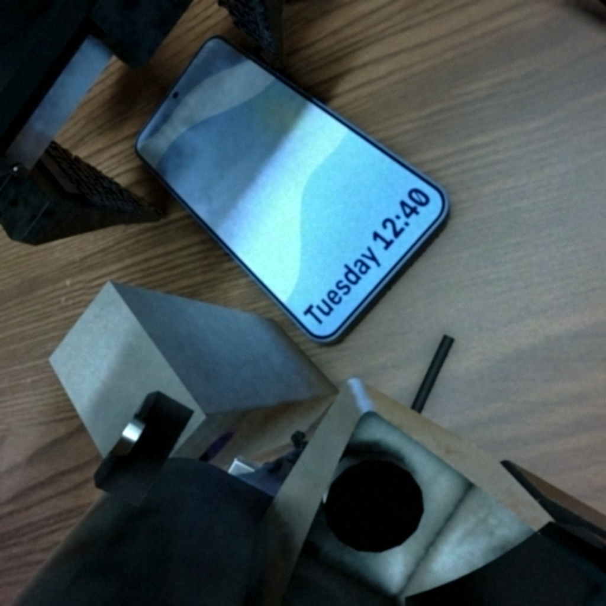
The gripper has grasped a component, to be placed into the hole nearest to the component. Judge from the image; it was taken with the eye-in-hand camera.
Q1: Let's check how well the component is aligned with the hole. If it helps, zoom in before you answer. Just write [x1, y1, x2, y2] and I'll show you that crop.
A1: [150, 410, 250, 510]
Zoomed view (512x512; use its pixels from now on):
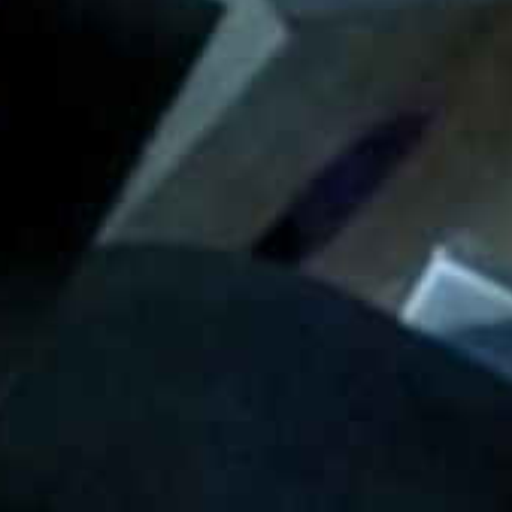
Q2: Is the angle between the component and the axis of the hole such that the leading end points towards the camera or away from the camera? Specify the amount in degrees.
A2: 23° towards
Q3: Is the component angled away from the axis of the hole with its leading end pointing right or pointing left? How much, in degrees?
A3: 26° left
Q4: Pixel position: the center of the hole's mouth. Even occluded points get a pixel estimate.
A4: (329, 202)
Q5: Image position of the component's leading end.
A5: (405, 297)
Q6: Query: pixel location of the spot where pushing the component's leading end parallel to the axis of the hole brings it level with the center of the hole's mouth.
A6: (336, 199)
